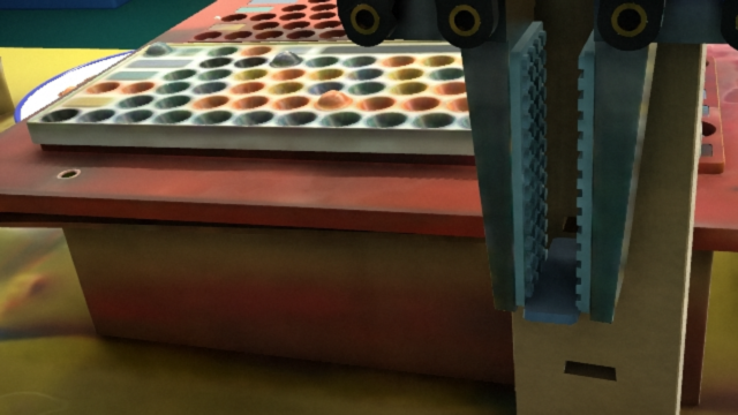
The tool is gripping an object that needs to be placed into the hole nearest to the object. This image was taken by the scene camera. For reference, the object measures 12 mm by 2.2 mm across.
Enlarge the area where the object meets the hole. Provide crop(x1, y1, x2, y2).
crop(490, 140, 690, 340)
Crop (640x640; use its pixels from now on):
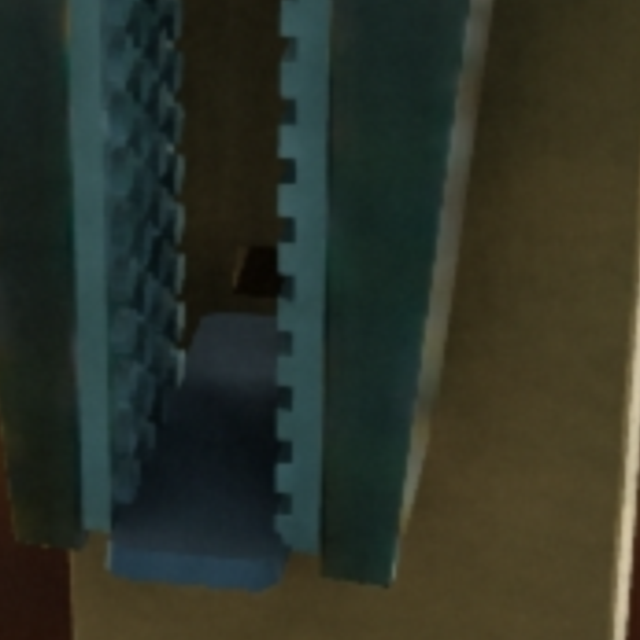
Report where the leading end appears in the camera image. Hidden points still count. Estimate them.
(277, 325)
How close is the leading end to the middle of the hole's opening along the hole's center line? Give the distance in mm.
4.7 mm
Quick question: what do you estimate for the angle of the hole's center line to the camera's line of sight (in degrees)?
32
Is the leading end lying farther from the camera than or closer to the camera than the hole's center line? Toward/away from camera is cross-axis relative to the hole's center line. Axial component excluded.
Farther
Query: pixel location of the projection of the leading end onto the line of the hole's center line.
(314, 308)
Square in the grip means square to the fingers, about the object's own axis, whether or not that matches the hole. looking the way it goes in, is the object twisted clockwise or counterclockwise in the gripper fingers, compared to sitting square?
counterclockwise
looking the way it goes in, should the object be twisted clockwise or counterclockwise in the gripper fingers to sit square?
clockwise
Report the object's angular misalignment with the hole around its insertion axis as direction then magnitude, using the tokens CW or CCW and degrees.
CCW 3
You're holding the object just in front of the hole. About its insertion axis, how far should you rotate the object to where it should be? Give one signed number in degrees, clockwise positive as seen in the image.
+3°
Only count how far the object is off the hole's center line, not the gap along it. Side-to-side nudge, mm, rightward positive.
2.2 mm
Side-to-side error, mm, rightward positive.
-2.2 mm
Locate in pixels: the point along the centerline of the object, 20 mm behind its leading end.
(228, 460)
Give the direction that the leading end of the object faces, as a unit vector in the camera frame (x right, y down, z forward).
[0.37, -0.46, 0.81]
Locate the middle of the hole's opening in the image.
(324, 277)
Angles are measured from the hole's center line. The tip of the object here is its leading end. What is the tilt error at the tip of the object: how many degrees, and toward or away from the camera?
2° away from the camera
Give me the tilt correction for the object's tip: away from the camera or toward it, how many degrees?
Toward the camera, 2°
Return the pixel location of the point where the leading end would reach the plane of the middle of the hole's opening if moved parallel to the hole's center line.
(288, 294)
